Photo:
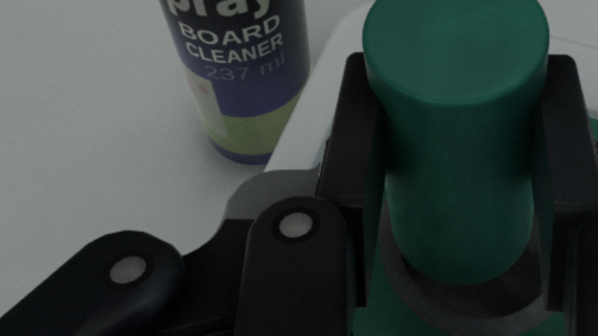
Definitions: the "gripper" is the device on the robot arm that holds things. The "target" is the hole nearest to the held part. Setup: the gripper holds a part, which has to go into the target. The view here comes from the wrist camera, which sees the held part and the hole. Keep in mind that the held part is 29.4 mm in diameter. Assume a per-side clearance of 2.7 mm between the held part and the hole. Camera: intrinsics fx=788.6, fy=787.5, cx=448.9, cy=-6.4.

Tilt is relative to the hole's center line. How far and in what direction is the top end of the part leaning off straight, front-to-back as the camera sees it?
5° away from the camera
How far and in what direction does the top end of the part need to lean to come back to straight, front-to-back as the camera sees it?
5° toward the camera
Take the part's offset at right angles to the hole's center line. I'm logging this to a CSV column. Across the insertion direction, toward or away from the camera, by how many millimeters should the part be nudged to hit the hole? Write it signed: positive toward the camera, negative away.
1
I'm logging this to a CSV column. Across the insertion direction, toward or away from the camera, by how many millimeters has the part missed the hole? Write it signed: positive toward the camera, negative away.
-1
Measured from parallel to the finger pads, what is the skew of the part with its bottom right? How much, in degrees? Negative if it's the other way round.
2
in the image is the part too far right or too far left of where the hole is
too far left
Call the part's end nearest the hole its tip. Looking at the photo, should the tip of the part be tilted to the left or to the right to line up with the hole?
To the left.
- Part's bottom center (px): (462, 218)
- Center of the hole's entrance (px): (480, 232)
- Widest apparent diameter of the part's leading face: 140 px
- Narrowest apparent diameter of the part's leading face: 128 px
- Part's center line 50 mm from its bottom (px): (457, 67)
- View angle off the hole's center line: 22°
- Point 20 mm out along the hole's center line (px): (491, 193)
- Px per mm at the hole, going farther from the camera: 4.6
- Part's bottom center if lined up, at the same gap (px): (481, 228)
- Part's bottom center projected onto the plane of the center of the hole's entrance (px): (461, 222)
